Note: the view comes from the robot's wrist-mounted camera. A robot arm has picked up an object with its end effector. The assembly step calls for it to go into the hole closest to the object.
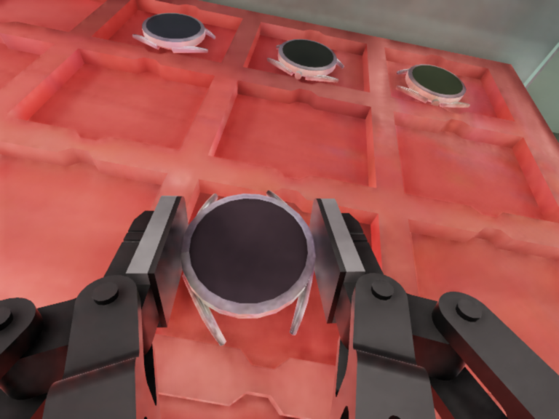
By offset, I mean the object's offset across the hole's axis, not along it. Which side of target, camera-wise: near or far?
Near.
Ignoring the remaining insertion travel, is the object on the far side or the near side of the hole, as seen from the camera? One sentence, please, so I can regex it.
It is on the near side.
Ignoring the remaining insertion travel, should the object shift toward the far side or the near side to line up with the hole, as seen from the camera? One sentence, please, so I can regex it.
It should shift toward the far side.
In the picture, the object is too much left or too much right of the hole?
Too much left
